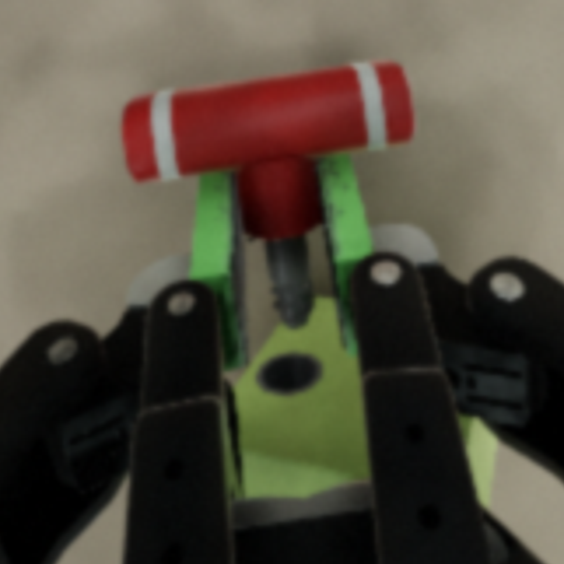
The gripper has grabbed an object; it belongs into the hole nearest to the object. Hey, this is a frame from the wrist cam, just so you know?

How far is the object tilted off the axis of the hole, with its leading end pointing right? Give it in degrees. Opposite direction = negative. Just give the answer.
+1

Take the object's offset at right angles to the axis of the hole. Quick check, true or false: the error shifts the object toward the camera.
True

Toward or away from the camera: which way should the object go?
Away from the camera

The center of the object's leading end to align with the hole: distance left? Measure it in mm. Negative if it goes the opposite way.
+3.0

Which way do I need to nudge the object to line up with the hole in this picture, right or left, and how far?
Left, 3.0 mm

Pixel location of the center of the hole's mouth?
[289, 372]

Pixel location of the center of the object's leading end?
[296, 323]

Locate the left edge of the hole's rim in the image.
[261, 376]

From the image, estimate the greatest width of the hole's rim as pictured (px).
55

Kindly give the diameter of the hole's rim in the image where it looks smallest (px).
34

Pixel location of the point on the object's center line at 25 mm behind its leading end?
[281, 214]

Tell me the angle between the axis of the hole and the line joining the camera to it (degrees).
58

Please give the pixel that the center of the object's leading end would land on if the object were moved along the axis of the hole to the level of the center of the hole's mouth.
[305, 397]

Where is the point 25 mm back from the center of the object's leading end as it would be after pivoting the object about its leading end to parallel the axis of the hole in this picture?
[283, 214]

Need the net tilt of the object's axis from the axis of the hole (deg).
1
